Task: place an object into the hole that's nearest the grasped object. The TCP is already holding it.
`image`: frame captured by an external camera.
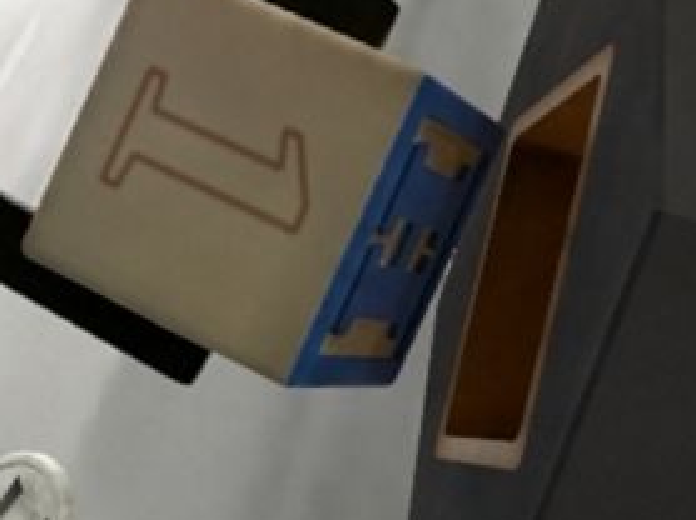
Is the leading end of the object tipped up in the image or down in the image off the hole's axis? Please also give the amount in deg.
down, 9°
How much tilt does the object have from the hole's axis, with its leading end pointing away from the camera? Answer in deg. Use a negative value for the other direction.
-26
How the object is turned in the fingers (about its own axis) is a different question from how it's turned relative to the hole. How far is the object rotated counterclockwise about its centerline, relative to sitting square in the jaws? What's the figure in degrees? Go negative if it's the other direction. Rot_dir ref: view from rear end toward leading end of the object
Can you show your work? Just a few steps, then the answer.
Across its leading end, its midline runs from (346, 392) to (476, 102)
Square in the fingers, that would run from (339, 390) to (480, 107)
So it's rolled about 7° clockwise
Answer: -7
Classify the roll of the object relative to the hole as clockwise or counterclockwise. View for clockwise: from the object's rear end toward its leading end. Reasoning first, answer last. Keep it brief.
Across its leading end, its midline runs from (346, 392) to (476, 102)
Matched to the hole, that would run from (337, 389) to (481, 110)
So it's rolled about 10° clockwise
Answer: clockwise
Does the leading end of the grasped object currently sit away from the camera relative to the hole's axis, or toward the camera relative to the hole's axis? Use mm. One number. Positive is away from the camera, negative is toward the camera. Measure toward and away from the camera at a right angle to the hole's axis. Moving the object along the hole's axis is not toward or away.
-0.1
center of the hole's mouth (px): (515, 270)
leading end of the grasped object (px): (410, 247)
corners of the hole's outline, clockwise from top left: (512, 139), (603, 67), (518, 441), (441, 438)
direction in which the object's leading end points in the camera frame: [0.87, 0.40, -0.28]
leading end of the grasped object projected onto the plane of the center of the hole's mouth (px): (514, 275)
